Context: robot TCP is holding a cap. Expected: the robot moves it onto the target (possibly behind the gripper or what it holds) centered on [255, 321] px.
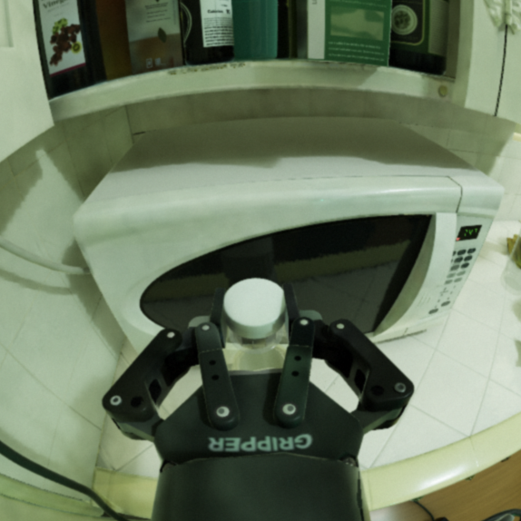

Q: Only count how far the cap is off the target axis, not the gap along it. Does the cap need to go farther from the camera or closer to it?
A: Farther from the camera, by 4.8 mm.

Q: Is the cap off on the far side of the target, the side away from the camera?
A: No

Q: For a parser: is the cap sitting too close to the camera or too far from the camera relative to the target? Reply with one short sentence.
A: It is too close to the camera.
